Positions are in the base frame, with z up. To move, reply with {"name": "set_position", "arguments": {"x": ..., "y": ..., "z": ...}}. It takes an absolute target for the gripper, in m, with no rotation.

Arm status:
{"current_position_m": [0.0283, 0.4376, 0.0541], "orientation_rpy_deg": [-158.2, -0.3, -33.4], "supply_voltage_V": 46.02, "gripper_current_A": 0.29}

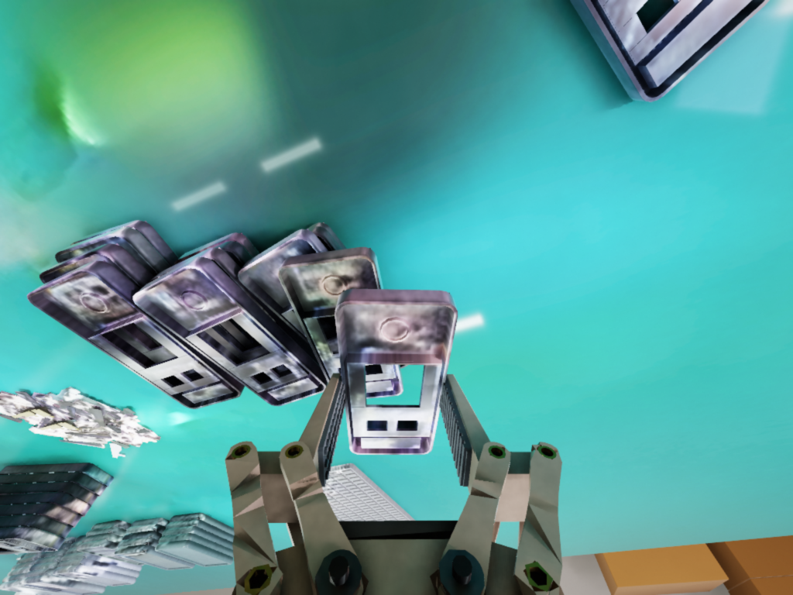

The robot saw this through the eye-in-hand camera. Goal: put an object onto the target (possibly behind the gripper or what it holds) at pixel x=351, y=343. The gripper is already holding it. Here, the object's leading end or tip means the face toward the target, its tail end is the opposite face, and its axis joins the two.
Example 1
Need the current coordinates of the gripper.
[0.0283, 0.4376, 0.0541]
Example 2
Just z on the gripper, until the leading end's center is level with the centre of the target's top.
{"name": "set_position", "arguments": {"x": 0.0283, "y": 0.4376, "z": 0.0255}}
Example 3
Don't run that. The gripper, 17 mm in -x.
{"name": "set_position", "arguments": {"x": 0.0113, "y": 0.4376, "z": 0.0541}}
